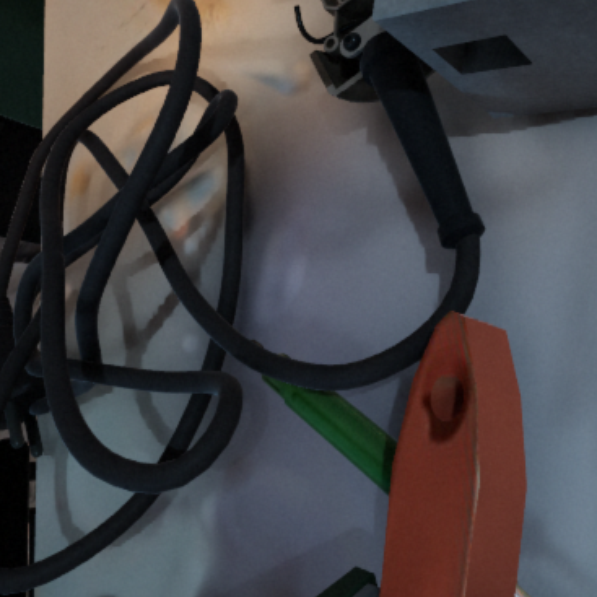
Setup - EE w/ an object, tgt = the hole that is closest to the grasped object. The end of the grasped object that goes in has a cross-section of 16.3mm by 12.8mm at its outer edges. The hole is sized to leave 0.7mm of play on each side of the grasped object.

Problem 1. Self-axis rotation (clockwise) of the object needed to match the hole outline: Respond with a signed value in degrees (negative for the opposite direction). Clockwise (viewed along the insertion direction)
12

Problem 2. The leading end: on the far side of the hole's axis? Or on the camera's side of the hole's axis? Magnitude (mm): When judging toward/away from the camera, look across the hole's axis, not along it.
camera's side, 2.3 mm

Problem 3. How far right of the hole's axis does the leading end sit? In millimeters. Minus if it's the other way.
3.2

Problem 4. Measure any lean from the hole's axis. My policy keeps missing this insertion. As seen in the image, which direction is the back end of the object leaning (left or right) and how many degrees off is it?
Left, 4 degrees

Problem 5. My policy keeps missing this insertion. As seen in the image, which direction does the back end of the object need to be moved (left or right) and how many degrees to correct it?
Right, 4 degrees

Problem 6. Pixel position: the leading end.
(476, 317)

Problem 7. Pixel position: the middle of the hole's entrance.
(482, 56)

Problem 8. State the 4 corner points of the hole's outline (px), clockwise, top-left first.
(430, 48), (506, 34), (533, 64), (461, 74)

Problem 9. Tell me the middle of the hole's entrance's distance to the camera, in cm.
14.6 cm

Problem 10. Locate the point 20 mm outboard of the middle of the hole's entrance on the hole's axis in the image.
(474, 143)

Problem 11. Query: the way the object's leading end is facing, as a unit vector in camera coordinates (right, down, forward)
[0.17, -0.93, 0.33]

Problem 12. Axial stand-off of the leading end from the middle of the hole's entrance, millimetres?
55.2 mm

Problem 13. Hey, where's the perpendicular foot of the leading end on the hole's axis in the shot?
(459, 316)

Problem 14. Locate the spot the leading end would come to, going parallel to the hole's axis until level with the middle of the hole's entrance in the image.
(497, 52)
